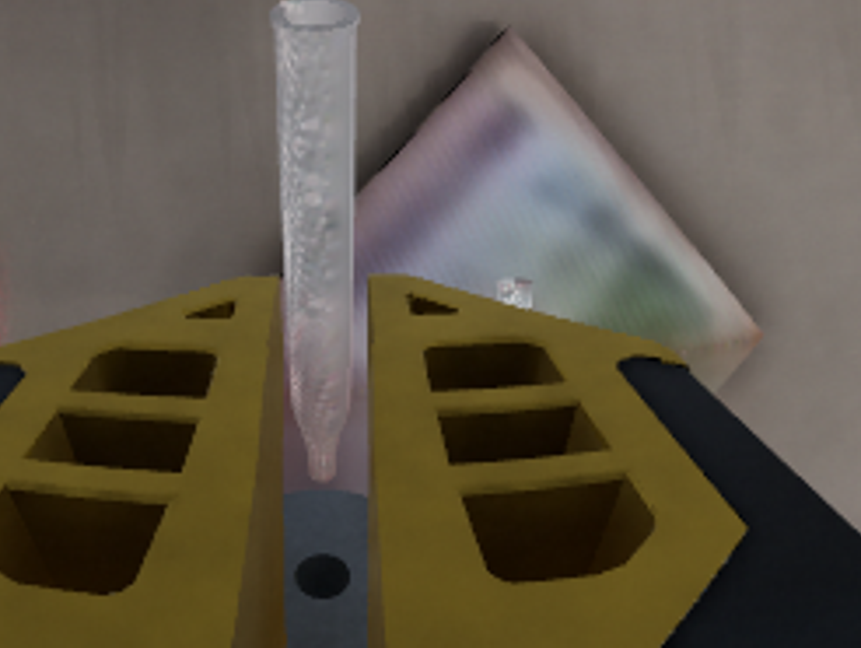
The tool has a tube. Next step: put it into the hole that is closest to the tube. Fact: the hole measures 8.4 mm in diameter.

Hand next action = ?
Shift the tube 2.2 mm away from the camera. Then slide it straight in.

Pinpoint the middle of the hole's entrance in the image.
(322, 576)

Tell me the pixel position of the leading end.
(322, 471)

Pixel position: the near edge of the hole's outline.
(322, 599)

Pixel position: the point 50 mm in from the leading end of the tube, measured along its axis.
(317, 137)

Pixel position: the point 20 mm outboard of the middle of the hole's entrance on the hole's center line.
(321, 512)

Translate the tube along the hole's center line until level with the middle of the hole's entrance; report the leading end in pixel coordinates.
(324, 587)

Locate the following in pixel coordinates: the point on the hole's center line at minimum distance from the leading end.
(320, 457)

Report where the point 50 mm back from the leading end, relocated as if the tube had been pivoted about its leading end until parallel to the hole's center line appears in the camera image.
(318, 139)

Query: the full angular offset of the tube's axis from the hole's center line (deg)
0°

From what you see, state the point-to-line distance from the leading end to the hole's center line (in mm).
2.2 mm
